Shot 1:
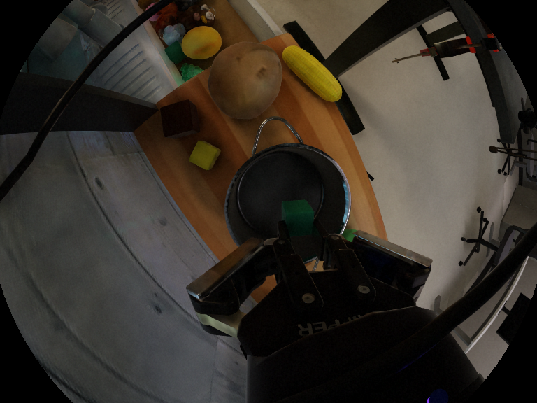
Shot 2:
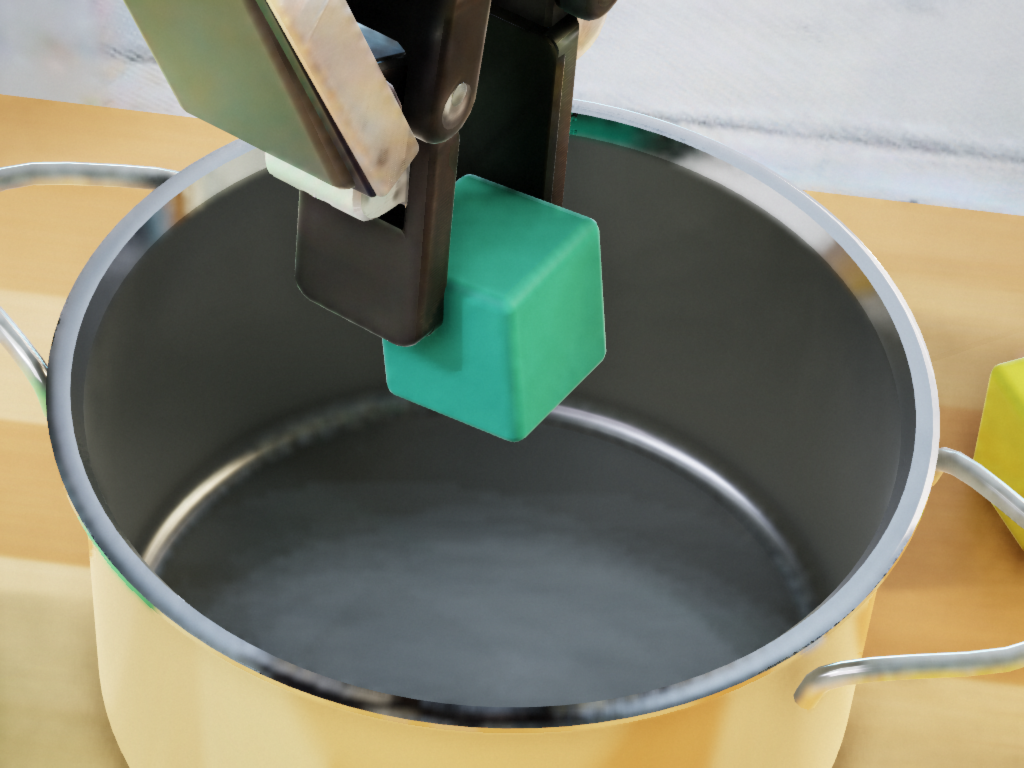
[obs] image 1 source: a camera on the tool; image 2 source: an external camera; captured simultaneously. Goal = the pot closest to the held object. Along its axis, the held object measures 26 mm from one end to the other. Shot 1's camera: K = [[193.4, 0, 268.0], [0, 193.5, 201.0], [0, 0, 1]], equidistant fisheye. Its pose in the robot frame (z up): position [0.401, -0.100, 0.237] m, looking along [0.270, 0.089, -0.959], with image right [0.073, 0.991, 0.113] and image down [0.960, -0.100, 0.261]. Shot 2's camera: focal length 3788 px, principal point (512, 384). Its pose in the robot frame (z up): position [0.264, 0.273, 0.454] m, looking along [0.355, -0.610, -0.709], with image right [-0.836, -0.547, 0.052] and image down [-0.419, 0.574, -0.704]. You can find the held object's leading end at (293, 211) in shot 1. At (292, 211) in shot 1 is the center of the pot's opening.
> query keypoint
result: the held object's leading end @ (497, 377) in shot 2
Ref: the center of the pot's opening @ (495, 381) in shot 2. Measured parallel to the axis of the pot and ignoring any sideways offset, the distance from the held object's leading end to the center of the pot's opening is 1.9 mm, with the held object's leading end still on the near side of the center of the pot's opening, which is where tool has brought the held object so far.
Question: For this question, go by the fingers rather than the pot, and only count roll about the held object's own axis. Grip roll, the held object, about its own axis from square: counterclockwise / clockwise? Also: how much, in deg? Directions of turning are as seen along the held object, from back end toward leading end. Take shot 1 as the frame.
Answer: Counterclockwise, 0.1 degrees
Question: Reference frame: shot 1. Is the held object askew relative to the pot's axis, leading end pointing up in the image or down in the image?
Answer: Up
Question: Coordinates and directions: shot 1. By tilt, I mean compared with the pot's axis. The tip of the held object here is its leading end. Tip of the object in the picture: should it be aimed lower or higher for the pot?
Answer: lower
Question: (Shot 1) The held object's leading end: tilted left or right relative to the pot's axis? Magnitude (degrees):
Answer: Right, 0.3 degrees
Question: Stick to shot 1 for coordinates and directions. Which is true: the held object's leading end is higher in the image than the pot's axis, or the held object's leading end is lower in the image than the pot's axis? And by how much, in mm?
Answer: Higher, 0.9 mm
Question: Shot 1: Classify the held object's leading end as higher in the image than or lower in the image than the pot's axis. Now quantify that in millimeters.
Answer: Higher, 0.9 mm
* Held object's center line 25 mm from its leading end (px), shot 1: (300, 224)
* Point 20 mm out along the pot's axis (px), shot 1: (297, 218)
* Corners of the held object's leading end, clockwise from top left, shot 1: (281, 200), (306, 199), (304, 221), (281, 223)
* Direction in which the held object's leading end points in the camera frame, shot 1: [-0.11, -0.40, 0.91]
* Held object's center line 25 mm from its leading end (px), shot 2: (486, 240)
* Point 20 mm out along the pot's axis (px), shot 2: (501, 281)
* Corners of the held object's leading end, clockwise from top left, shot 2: (383, 396), (477, 306), (611, 358), (518, 451)
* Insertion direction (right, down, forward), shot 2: [-0.05, 0.70, 0.71]
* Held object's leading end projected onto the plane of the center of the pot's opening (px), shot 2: (496, 386)
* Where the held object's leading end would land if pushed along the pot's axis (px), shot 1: (293, 210)
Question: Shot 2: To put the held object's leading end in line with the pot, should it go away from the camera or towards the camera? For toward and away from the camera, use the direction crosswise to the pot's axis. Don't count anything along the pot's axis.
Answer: Away
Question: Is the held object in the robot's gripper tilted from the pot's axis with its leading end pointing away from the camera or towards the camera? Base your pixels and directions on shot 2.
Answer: Towards
